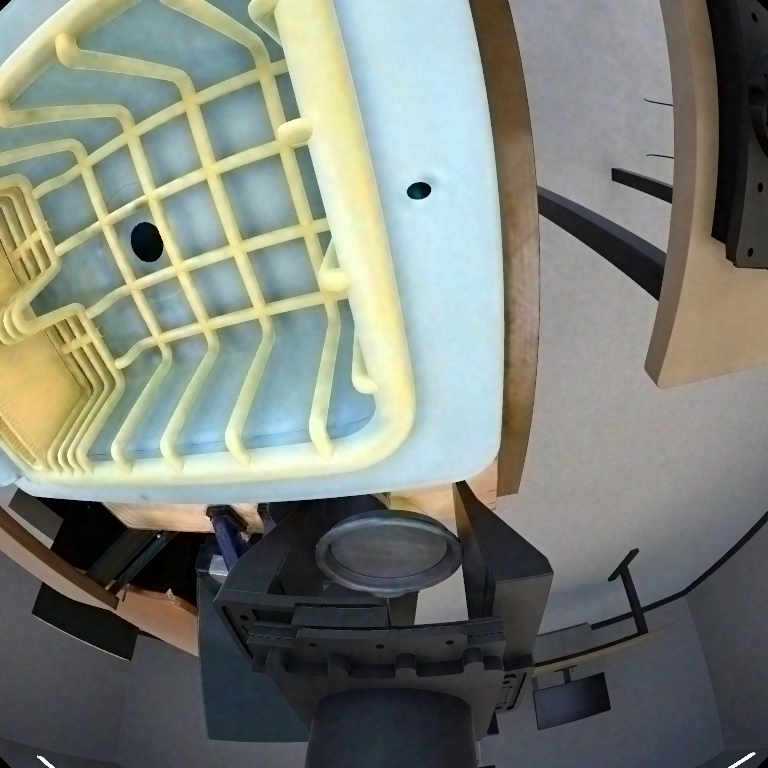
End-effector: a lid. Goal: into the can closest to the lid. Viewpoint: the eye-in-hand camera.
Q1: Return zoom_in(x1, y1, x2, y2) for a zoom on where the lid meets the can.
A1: zoom_in(200, 250, 660, 710)
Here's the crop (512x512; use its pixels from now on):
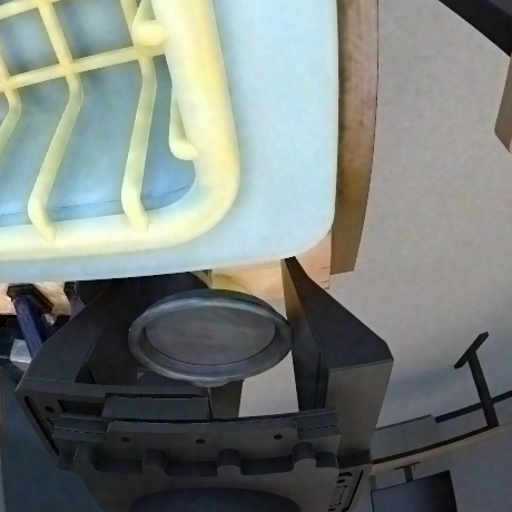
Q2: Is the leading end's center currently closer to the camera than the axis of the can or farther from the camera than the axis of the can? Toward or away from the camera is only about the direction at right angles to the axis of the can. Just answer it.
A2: closer
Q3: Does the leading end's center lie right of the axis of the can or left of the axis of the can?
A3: right
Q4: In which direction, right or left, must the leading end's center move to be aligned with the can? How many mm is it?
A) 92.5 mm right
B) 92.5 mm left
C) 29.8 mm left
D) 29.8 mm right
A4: C
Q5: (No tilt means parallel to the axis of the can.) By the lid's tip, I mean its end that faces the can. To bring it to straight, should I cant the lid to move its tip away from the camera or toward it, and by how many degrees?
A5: Tip toward the camera, 7°
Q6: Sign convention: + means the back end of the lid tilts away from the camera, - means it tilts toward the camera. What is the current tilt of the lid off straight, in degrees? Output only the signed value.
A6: -7
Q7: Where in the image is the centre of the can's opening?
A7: (143, 299)
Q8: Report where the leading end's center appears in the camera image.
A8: (210, 331)
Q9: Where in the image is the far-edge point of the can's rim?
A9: (146, 328)
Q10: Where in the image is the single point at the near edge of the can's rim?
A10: (140, 261)
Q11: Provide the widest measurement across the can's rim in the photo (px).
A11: 134
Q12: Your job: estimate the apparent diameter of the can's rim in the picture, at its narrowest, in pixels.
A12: 66
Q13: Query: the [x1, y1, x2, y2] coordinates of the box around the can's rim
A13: [77, 261, 210, 328]
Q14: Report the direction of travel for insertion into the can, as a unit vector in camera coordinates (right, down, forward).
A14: [-0.01, -0.63, 0.78]
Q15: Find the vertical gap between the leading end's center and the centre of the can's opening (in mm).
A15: 20.2
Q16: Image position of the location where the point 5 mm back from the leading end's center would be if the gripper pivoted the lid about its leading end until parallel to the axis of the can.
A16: (210, 341)
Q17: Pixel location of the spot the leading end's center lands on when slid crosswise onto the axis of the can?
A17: (139, 338)
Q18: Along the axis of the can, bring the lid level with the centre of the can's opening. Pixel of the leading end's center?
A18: (209, 290)
